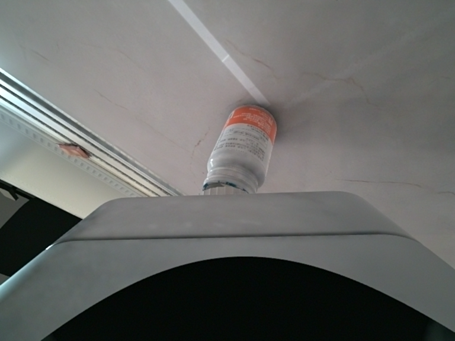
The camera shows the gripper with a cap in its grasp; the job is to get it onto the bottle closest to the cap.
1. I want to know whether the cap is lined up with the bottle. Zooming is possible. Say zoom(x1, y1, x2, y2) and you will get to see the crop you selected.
zoom(160, 130, 280, 250)
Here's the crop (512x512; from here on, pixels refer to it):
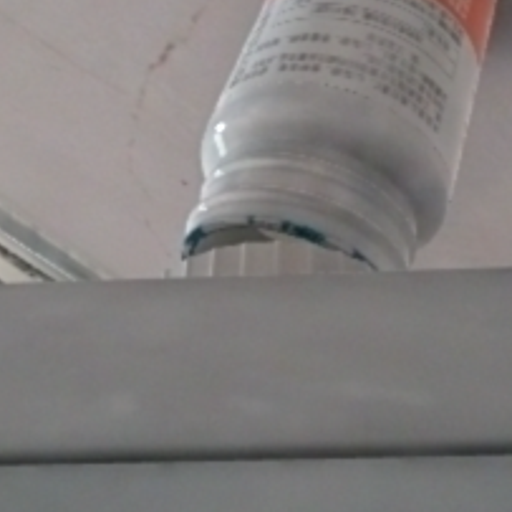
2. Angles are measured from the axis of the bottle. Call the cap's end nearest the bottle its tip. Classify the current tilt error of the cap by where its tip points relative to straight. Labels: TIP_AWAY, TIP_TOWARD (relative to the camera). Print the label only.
TIP_AWAY
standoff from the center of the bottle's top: 8 mm
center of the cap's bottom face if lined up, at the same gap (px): (270, 333)
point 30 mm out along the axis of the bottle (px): (221, 471)
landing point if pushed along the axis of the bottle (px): (289, 285)
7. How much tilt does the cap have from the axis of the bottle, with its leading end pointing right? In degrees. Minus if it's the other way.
-15
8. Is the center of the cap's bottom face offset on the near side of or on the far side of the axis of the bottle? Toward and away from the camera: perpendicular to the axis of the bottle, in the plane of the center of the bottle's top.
near side
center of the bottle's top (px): (285, 288)
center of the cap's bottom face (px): (274, 330)
